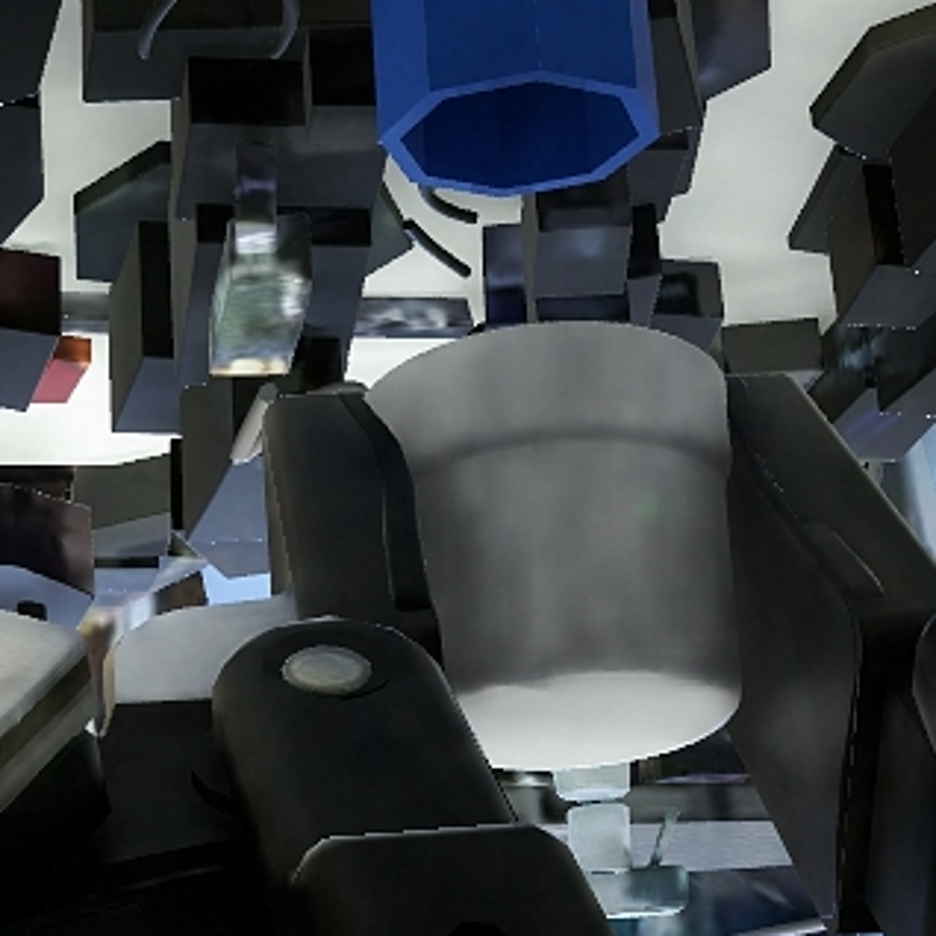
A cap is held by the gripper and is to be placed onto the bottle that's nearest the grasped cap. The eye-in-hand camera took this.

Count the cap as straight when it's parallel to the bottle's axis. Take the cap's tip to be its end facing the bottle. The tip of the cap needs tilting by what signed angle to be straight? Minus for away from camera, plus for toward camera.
+5°
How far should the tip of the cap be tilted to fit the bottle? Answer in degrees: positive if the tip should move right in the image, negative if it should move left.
+2°
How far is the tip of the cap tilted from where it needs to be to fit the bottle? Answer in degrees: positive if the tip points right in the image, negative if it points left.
-2°
